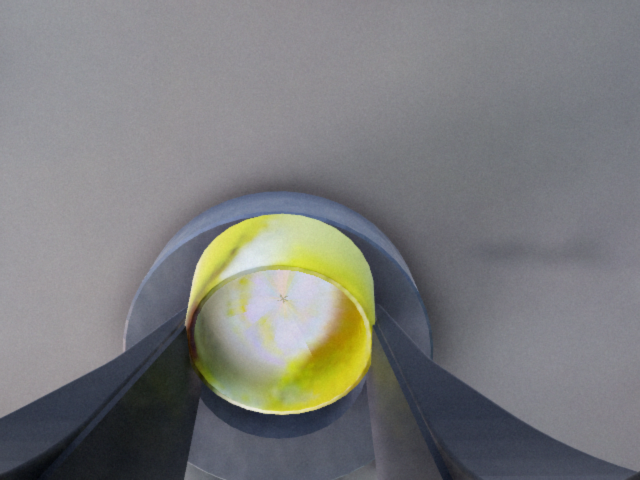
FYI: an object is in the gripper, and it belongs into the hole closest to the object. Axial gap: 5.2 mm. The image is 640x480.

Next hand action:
Tilt the object's tail end 11° toward the viewer, pivoting on its leading end. Move the object 19.8 mm away from the viewer. Then push it straight in.
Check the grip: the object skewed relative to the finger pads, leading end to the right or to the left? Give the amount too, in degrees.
left, 1°
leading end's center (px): (283, 291)
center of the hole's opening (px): (278, 361)
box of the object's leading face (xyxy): [193, 212, 373, 361]
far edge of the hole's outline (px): (273, 438)
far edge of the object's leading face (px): (278, 361)
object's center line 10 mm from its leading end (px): (282, 319)
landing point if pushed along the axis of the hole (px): (284, 282)
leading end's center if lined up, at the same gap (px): (278, 373)
